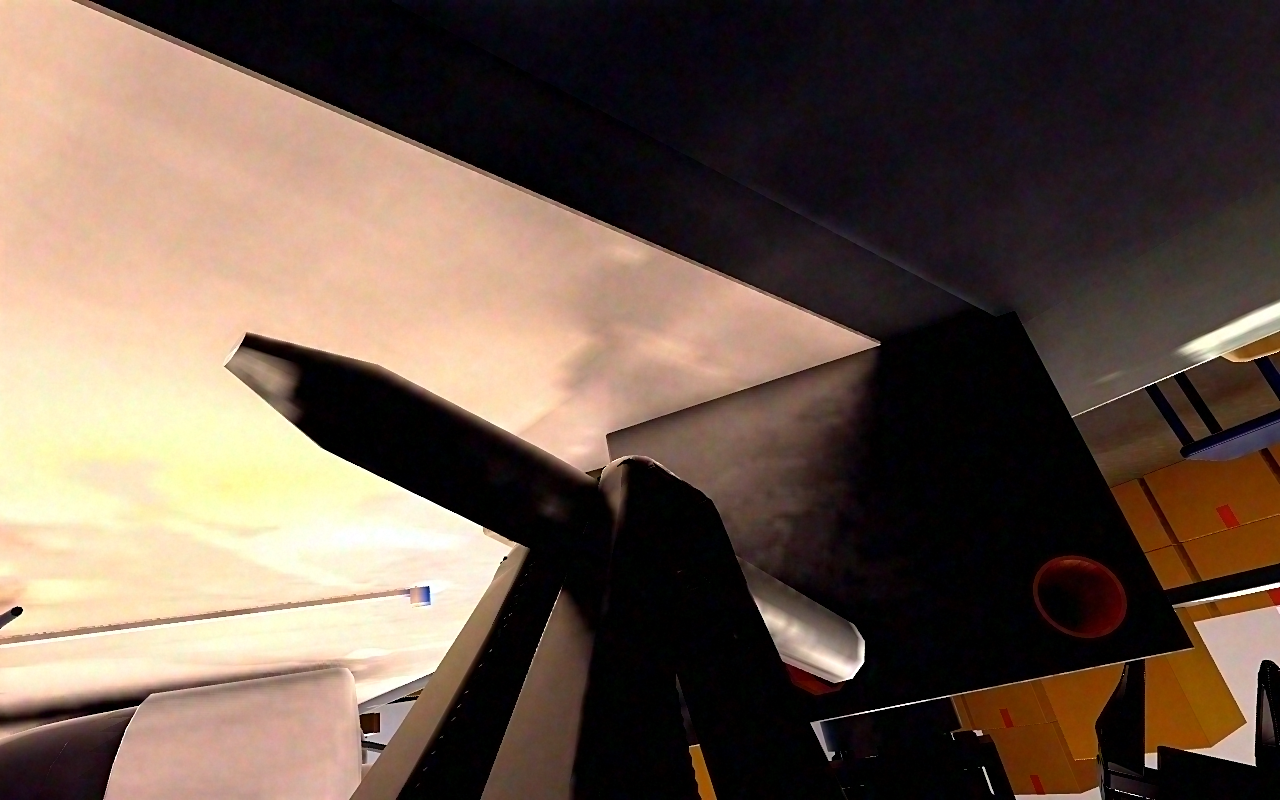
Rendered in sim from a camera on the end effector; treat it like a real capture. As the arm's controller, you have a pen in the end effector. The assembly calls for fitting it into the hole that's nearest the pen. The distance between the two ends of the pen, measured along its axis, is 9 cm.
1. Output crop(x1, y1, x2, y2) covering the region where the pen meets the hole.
crop(720, 540, 930, 750)
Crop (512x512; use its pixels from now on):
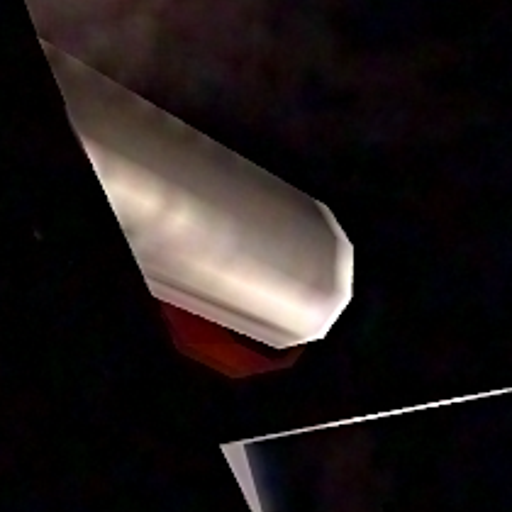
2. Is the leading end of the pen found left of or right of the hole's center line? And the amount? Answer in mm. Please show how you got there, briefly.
Leading end at (283, 268), hole at (234, 277)
Gap along the axis ≈ 4.1 mm
Pushed straight in, it lands at (289, 270)
Its miss has a component of 54.9 px right
Scale that way ≈ 15.68 px/mm
Offset = 54.9 / 15.68 = 3.5 mm
So: Right, 3.5 mm
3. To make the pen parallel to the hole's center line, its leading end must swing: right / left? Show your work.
Leading end at (283, 268)
10 mm back along its center line: (202, 227)
If it were straight, that would be at (266, 261)
The difference has a component of 63.0 px left
At about 17.47 px/mm, that's 63.0 / 17.47 = 3.6 mm
Its back end leans asin(3.6 / 10) = 21° that way, so its leading end points right
So: Left
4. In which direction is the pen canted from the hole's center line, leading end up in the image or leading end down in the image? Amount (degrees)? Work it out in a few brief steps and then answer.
Leading end at (283, 268)
10 mm back along its center line: (202, 227)
If it were straight, that would be at (266, 261)
The difference has a component of 36.3 px up in the image
At about 18.25 px/mm, that's 36.3 / 18.25 = 2.0 mm
Its back end leans asin(2.0 / 10) = 12° that way, so its leading end points down in the image
So: Down, 12°
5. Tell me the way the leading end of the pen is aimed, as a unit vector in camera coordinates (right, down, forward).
[0.66, 0.47, 0.59]
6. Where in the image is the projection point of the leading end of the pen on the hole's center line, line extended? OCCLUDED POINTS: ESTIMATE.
(227, 275)
